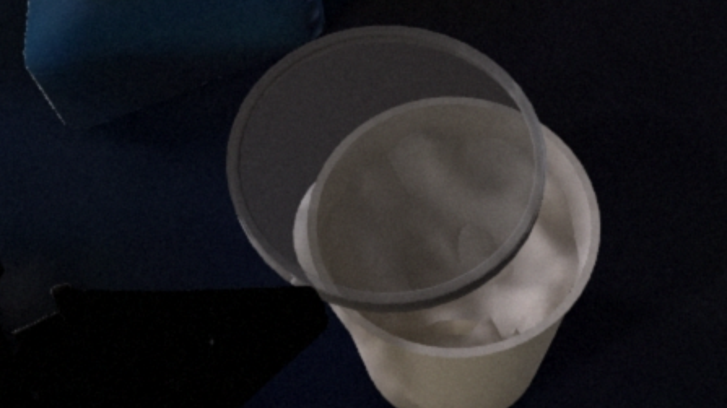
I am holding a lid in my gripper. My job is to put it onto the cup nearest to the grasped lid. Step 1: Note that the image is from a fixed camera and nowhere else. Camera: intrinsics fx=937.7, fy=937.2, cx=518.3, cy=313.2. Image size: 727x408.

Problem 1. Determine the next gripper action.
Move the lid 23 mm right and 14 mm toward the camera. Then slide it straight on.
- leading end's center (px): (390, 168)
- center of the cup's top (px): (455, 219)
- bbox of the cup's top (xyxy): [306, 96, 601, 358]
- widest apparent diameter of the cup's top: 294 px
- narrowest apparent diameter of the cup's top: 260 px
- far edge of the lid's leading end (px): (386, 39)
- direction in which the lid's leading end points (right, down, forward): [-0.09, 0.36, 0.93]
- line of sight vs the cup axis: 28°
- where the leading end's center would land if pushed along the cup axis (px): (392, 190)
